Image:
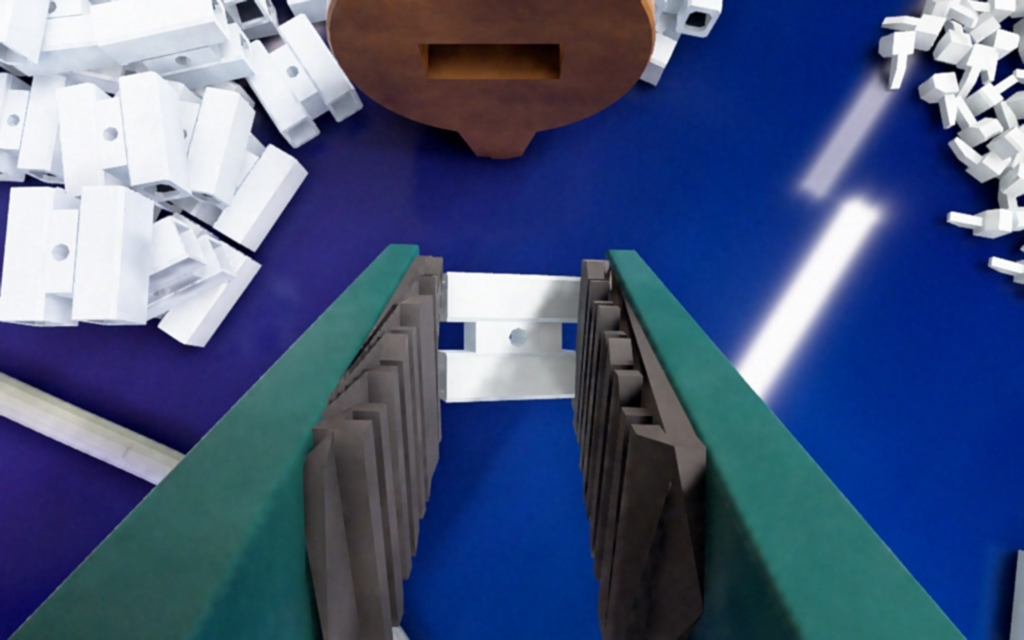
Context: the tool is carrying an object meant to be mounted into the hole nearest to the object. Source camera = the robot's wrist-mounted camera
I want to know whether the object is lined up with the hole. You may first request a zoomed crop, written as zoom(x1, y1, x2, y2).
zoom(250, 0, 740, 490)
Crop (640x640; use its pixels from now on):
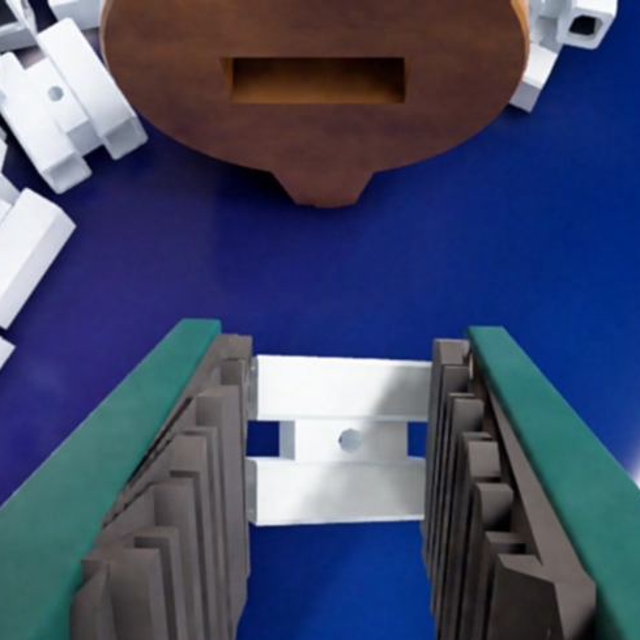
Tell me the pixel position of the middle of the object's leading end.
[340, 361]
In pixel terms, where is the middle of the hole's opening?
[316, 81]
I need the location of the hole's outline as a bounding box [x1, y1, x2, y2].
[219, 57, 411, 103]
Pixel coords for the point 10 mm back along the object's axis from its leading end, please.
[339, 451]
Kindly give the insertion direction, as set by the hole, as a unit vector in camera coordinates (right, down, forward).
[0.00, -0.99, 0.14]
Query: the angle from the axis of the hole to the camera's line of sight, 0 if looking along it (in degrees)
57
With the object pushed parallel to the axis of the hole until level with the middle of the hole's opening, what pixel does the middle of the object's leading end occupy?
[342, 81]
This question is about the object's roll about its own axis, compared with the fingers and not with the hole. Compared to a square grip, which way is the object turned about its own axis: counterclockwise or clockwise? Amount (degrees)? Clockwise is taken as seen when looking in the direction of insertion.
18° clockwise
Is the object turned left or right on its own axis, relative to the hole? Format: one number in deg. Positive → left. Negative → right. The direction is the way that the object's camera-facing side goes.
-18
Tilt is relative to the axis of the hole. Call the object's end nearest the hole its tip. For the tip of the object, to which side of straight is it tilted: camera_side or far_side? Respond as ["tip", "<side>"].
["tip", "camera_side"]
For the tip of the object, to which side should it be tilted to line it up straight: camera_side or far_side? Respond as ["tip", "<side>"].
["tip", "far_side"]
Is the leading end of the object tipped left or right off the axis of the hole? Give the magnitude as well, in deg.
0°
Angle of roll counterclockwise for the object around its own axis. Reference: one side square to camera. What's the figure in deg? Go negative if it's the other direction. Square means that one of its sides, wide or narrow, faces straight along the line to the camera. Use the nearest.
-18
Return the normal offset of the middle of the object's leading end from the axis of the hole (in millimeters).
3.0
